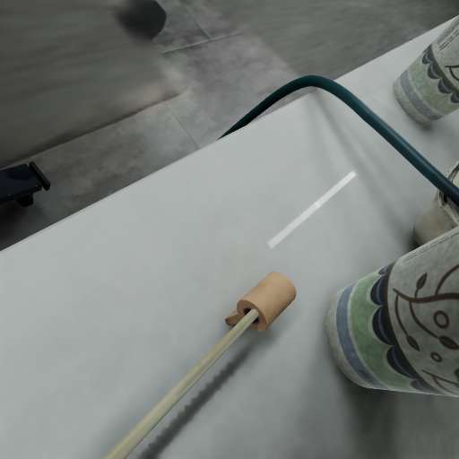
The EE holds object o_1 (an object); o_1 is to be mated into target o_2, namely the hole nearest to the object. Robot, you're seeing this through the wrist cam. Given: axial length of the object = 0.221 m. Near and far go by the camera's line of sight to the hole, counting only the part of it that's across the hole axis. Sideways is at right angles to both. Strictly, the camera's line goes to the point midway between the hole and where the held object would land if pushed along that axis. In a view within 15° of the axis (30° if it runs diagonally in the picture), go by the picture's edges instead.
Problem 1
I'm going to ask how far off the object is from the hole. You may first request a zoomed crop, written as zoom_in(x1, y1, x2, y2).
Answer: zoom_in(190, 280, 290, 380)
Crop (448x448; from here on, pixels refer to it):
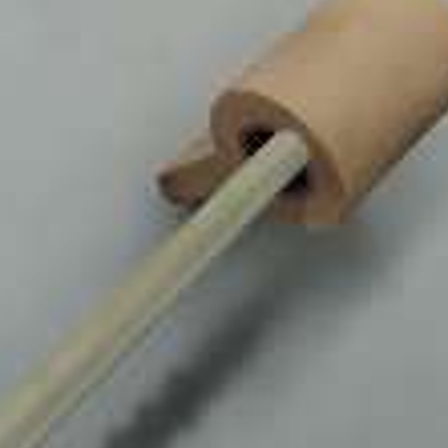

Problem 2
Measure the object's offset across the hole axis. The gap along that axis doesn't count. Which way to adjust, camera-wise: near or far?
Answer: Far.

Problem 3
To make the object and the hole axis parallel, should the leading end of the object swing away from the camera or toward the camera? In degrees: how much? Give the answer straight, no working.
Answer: away, 4 deg

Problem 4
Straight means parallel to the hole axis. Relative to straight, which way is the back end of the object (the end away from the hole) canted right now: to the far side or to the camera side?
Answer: Far side

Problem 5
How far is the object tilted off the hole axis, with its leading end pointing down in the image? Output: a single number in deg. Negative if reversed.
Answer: -1

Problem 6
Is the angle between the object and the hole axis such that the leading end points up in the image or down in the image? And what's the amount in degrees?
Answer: up, 1 deg

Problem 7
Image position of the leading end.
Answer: [296, 142]

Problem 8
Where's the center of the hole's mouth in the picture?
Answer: [275, 161]

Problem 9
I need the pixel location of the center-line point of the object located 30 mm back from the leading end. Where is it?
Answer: [82, 362]

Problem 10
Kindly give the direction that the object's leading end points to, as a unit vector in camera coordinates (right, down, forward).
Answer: [0.65, -0.51, 0.57]

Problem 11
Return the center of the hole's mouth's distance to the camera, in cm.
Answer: 17.1 cm

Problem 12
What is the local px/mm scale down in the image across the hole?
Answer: 10.2

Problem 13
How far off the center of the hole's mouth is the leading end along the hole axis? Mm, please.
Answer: 1.3 mm

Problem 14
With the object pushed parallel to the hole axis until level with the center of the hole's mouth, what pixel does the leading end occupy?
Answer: [304, 135]
